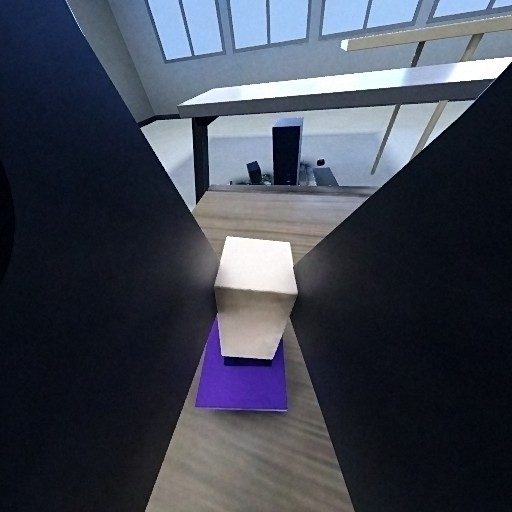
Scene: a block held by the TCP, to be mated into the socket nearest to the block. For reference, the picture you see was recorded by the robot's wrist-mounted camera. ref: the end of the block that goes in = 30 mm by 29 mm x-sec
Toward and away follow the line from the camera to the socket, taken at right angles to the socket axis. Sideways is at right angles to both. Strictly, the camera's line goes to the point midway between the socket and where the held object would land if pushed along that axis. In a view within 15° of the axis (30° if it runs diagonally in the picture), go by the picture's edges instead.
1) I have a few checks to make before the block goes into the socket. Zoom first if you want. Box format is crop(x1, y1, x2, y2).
crop(150, 210, 330, 390)
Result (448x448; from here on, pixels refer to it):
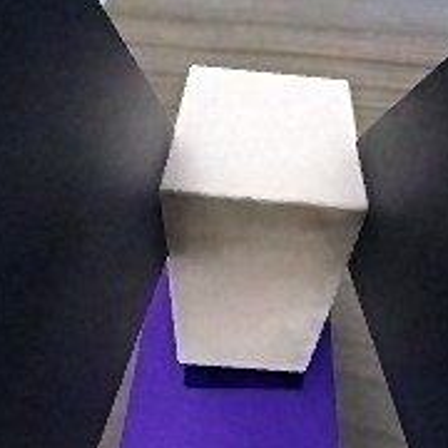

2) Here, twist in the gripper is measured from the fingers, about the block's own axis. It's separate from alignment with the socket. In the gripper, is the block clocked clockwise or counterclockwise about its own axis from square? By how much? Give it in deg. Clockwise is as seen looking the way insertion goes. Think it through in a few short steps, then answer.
Across its lower end, its midline runs from (188, 302) to (304, 312)
Square in the fingers, that would run from (188, 303) to (304, 310)
So it's rolled about 2° clockwise
Final answer: 2° clockwise

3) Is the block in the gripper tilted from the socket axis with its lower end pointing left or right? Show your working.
Lower end at (246, 307)
50 mm back along its center line: (267, 178)
If it were straight, that would be at (209, 205)
The difference has a component of 64.6 px right
At about 5.81 px/mm, that's 64.6 / 5.81 = 11.1 mm
Its top leans asin(11.1 / 50) = 13° that way, so its lower end points left
Final answer: Left
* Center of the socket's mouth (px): (245, 326)
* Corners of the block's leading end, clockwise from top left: (197, 250), (303, 260), (306, 375), (177, 364)
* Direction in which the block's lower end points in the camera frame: [-0.10, 0.74, 0.66]
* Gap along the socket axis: 15.1 mm
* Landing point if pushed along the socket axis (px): (253, 326)
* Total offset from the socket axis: 2.3 mm
